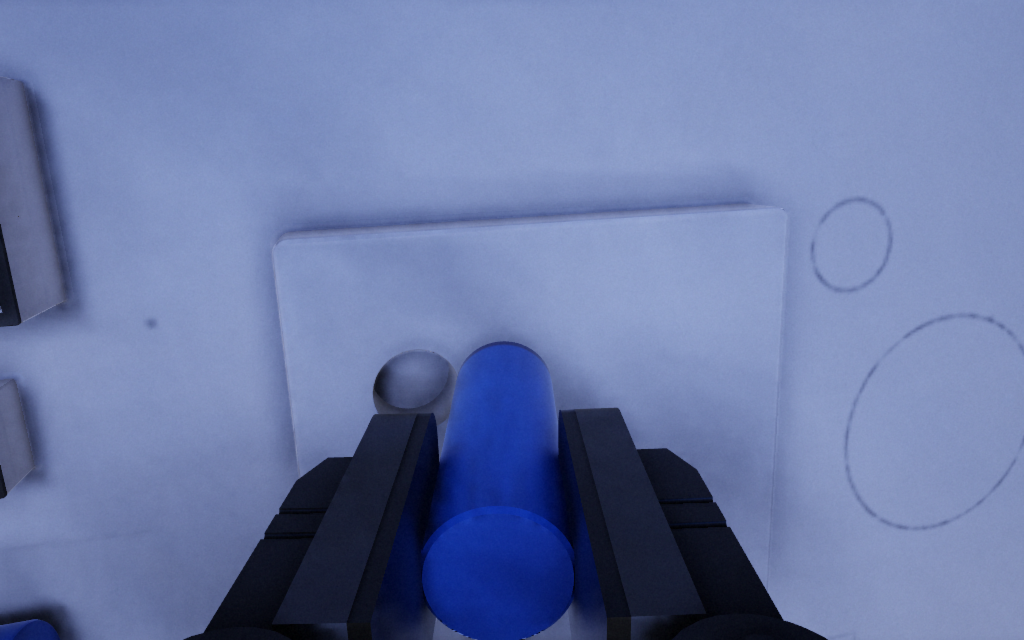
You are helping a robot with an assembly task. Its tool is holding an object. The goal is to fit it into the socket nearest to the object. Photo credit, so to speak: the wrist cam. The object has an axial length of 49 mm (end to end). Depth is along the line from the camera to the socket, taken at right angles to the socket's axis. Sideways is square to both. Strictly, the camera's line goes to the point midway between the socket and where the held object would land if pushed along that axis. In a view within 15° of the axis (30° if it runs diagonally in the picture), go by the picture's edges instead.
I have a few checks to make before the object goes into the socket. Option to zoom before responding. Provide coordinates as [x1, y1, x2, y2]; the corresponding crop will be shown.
[260, 80, 820, 640]
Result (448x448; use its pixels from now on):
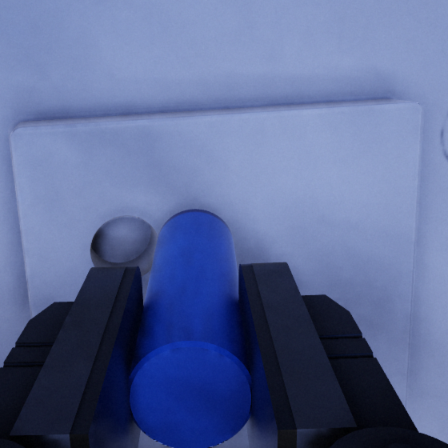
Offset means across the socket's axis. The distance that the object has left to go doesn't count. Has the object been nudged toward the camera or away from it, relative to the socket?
Toward it
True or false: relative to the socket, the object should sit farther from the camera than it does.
True
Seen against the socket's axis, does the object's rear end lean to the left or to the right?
Left
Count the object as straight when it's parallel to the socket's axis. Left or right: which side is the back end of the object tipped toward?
Left
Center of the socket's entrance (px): (125, 249)
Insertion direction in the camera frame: [-0.24, -0.22, 0.94]
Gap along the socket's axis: 21 mm
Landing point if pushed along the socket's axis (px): (175, 217)
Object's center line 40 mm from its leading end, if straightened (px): (261, 332)
